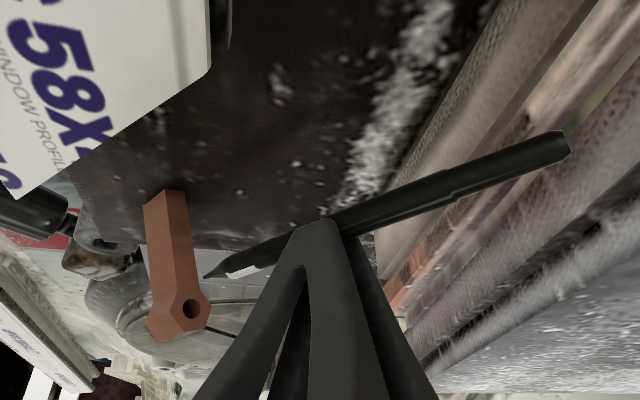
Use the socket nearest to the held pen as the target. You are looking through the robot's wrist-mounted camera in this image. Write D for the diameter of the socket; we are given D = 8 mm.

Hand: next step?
Swing the held pen's back end 4° toward the top of the picture, pivoting on its leading end. Move the held pen 9.1 mm toward the bottom of the picture and 3.0 mm toward the viewer. Then guide it straight in.
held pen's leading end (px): [204, 277]
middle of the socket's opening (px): [191, 308]
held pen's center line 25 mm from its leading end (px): [245, 262]
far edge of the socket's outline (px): [199, 304]
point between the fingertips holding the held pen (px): [325, 229]
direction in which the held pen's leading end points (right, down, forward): [-0.75, 0.33, 0.57]
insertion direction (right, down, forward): [-0.72, 0.39, 0.57]
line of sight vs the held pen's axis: 36°
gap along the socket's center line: 11.7 mm
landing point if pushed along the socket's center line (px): [188, 285]
